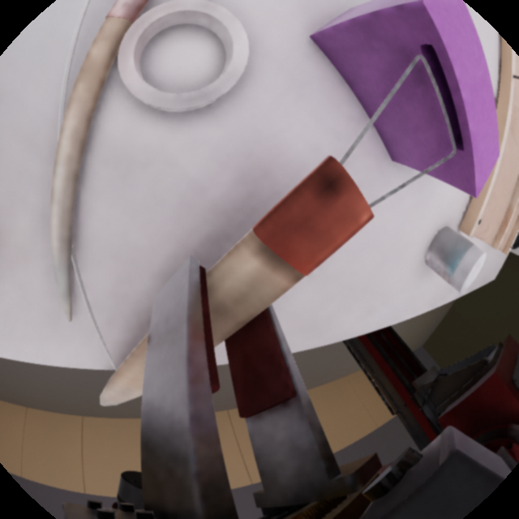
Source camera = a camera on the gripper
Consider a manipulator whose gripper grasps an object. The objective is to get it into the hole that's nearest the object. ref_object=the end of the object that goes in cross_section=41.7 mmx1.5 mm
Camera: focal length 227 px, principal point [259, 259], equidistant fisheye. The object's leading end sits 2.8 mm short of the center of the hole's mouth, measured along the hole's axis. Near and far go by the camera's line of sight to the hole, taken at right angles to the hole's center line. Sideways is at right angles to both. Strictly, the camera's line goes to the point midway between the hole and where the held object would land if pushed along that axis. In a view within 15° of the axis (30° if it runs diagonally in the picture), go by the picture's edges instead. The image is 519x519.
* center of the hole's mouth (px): [447, 102]
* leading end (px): [444, 106]
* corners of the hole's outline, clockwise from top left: [417, 44], [431, 43], [464, 151], [453, 147]
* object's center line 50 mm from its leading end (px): [351, 192]
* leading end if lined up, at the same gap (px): [445, 106]
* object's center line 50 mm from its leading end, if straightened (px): [366, 204]
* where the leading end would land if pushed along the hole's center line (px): [447, 102]
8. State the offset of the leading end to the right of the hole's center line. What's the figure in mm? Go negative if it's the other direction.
0
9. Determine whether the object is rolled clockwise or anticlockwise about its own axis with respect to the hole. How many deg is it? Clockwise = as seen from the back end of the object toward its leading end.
anticlockwise, 3°
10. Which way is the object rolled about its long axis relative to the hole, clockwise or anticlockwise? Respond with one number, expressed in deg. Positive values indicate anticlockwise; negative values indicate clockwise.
3
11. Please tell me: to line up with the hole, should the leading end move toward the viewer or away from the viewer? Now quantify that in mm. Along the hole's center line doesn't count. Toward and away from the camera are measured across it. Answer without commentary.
0 mm
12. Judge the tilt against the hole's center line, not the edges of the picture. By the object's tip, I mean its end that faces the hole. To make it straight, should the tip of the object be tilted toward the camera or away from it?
The tip should be tilted 3° away from the camera.
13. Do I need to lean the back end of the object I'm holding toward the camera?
Yes.
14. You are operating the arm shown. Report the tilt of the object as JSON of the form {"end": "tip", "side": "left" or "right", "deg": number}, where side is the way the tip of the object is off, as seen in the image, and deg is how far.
{"end": "tip", "side": "right", "deg": 7}
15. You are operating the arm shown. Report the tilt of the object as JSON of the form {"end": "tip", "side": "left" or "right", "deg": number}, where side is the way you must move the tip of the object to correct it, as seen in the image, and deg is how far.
{"end": "tip", "side": "left", "deg": 7}
